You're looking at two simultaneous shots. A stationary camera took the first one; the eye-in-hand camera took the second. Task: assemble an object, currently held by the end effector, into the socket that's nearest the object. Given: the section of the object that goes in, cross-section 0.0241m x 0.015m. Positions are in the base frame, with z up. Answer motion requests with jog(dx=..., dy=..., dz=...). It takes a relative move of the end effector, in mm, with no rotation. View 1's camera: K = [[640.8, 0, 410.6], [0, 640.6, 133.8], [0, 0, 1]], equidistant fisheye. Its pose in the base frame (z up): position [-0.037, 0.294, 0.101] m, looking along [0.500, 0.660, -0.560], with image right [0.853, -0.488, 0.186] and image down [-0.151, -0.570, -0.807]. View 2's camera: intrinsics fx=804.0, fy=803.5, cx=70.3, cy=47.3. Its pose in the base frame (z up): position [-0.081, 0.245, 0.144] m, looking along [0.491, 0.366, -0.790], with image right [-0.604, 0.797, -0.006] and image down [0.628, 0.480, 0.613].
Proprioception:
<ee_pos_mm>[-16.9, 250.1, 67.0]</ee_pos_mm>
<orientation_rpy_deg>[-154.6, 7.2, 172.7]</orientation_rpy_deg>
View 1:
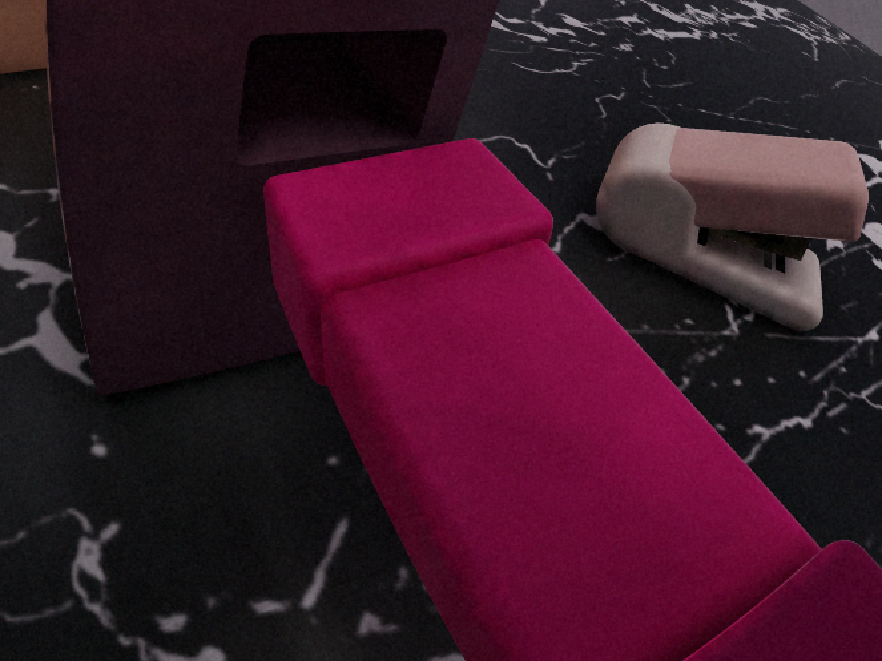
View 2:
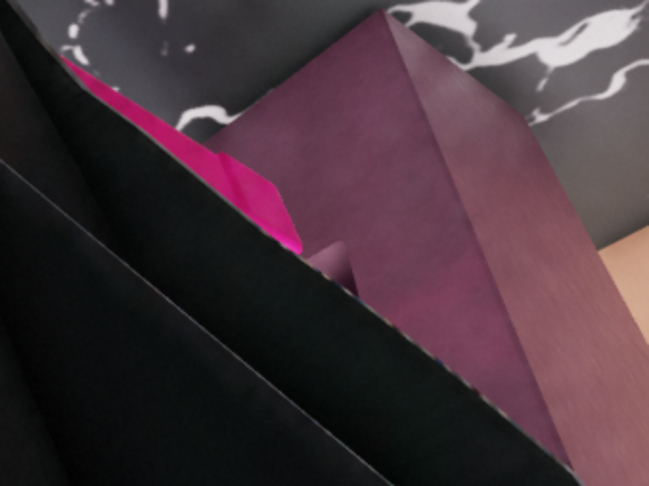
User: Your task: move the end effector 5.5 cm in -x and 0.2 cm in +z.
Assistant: jog(dx=-55.0, dy=0.0, dz=2.0)
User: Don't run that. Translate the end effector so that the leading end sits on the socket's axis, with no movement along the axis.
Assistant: jog(dx=5.1, dy=0.0, dz=1.7)
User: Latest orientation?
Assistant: [-154.6, 7.2, 172.7]
